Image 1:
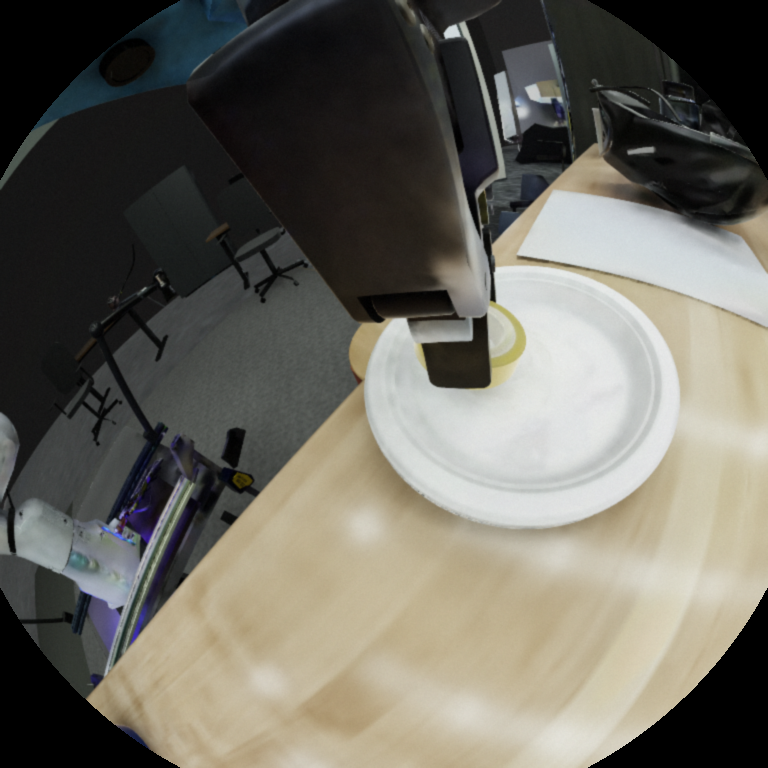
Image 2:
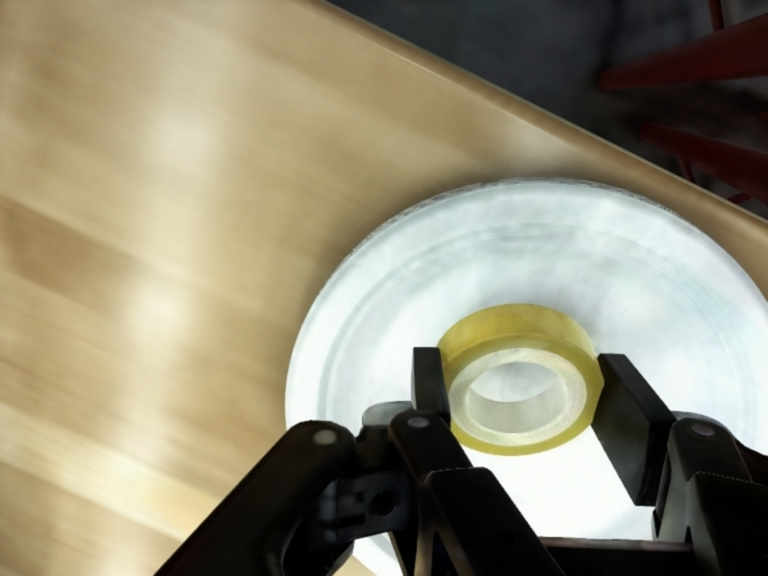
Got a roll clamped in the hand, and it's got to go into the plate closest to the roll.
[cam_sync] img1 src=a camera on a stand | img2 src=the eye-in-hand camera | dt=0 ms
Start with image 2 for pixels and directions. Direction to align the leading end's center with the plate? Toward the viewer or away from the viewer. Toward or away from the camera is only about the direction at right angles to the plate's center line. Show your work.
Image 2: leading end at [511, 367], plate at [525, 433]
Image 1: leading end at [466, 348], plate at [525, 350]
Let g be the gap along the axis, d the offset away from image 2's camera, and s the offset to the right in image 2
s ≈ 0.1 mm
In image 2 it looks -18.5 mm out along the axis: 0.53 g + 0.85 d = -18.5
In image 1 it looks -25.4 mm across the axis (right is positive): 0.94 d - 0.34 s = -25.4
Solving: g = 8.4 mm, d = -27.0 mm
Final answer: away
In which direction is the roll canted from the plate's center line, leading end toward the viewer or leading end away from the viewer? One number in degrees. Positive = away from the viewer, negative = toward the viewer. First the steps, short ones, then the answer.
If it were straight, the roll would be seen about 26° from end-on
It's seen about 43° from end-on
Its rear end leans 43 - 26 = 17° away from the viewer, so its leading end points toward the viewer
Final answer: -17
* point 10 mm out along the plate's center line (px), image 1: [526, 333]
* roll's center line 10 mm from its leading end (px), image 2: [515, 392]
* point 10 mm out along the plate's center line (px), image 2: [530, 451]
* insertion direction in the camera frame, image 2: [0.10, -0.31, 0.95]
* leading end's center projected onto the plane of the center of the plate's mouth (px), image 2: [508, 355]
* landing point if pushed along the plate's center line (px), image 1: [468, 361]
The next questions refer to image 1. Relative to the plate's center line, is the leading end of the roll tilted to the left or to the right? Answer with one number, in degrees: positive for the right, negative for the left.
-17
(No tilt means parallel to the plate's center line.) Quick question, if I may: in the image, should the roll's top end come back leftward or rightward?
It should come back 17° leftward.
